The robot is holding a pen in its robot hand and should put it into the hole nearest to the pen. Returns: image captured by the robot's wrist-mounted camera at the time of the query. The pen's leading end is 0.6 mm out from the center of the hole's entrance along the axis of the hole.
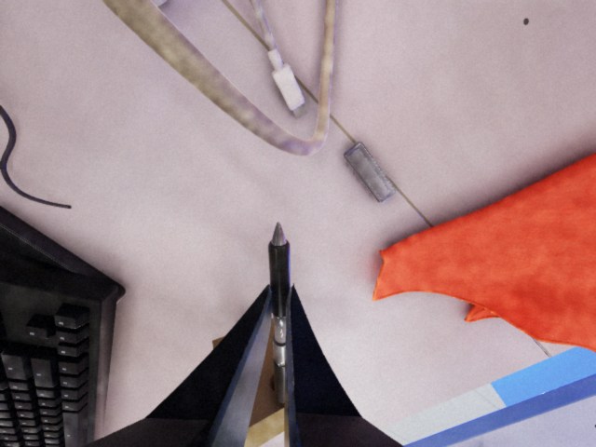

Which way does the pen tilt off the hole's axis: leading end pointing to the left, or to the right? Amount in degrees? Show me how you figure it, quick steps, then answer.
Leading end at [283, 393]
50 mm back along its center line: [282, 345]
If it were straight, that would be at [283, 346]
The difference has a component of 0.8 px to the left
At about 1.71 px/mm, that's 0.8 / 1.71 = 0.5 mm
Its back end leans asin(0.5 / 50) = 1° that way, so its leading end points to the right
Final answer: 1° right
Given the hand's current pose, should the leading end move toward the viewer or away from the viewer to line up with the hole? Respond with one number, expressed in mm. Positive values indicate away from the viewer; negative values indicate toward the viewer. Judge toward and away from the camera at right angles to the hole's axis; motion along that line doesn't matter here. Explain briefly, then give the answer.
Leading end at [283, 393], hole at [279, 381]
Gap along the axis ≈ 0.6 mm
Pushed straight in, it lands at [283, 394]
Its miss has a component of 13.1 px toward the viewer
Scale that way ≈ 1.61 px/mm
Offset = 13.1 / 1.61 = 8.1 mm
Final answer: +8.1
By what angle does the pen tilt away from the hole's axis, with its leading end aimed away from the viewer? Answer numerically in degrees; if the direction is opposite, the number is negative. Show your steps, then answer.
Leading end at [283, 393]
50 mm back along its center line: [282, 345]
If it were straight, that would be at [283, 346]
The difference has a component of 0.2 px away from the viewer
At about 1.62 px/mm, that's 0.2 / 1.62 = 0.1 mm
Its back end leans asin(0.1 / 50) = 0° that way
Final answer: 0
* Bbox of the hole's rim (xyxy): [270, 372, 288, 391]
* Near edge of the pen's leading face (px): [284, 404]
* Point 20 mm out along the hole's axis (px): [278, 364]
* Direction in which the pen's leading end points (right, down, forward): [-0.01, 0.91, 0.42]
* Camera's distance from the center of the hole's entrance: 18.9 cm
